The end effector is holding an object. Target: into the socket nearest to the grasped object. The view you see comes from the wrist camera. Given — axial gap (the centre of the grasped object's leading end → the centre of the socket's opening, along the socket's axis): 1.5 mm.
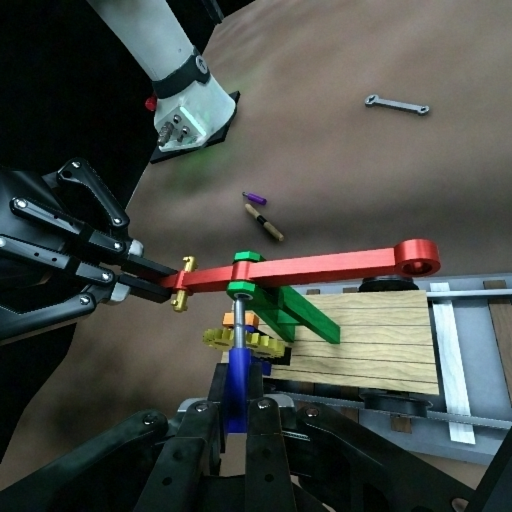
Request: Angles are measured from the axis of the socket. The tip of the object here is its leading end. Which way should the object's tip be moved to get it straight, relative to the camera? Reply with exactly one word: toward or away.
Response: toward
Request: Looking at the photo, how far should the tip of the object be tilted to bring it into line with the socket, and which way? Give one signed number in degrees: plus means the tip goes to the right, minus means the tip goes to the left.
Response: 10.1°
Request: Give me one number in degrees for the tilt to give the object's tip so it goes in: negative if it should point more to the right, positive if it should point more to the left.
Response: -10.1°
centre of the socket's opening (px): (243, 296)
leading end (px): (239, 298)
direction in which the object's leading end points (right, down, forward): [-0.04, -0.85, 0.53]
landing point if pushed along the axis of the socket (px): (239, 296)
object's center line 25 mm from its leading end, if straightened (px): (231, 339)
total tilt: 11.3°
